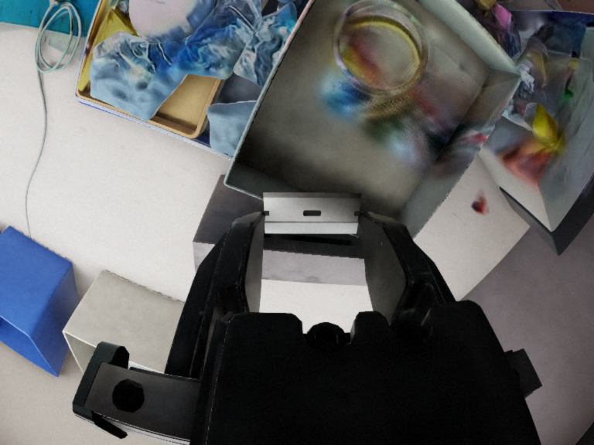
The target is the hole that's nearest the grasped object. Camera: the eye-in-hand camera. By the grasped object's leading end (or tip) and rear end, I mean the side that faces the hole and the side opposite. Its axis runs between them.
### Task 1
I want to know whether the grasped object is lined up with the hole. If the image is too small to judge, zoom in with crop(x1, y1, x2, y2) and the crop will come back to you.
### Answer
crop(180, 110, 390, 320)
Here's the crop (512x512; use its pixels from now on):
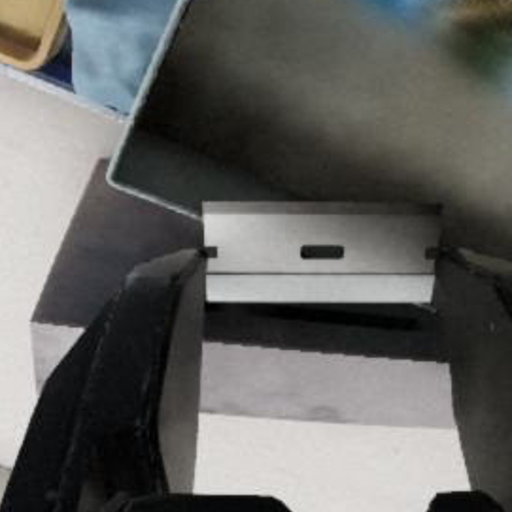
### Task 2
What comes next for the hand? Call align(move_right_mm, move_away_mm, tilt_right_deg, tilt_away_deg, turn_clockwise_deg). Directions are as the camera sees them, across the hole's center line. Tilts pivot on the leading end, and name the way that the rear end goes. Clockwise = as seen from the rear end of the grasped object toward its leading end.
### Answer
align(-0.3, 5.4, 10, 1, -3)
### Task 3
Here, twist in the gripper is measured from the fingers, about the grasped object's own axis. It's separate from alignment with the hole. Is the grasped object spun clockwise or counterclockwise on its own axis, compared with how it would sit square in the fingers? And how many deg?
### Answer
0°
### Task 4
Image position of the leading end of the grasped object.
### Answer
[319, 301]
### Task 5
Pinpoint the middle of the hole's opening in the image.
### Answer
[314, 315]
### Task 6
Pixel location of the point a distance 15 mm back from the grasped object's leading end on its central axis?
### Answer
[323, 226]
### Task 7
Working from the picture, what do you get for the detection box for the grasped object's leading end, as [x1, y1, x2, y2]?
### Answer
[207, 299, 430, 303]
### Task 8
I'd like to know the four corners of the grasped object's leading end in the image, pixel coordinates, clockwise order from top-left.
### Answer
[208, 299], [428, 300], [430, 303], [207, 303]
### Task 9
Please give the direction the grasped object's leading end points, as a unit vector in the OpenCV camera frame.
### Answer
[-0.01, 0.84, 0.55]
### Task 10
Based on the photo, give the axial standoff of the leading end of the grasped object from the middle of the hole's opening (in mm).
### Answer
7.1 mm
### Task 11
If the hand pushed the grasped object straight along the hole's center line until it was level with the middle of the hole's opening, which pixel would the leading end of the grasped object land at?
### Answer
[311, 332]
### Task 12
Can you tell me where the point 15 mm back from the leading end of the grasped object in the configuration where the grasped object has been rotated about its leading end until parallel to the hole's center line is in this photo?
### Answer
[338, 228]
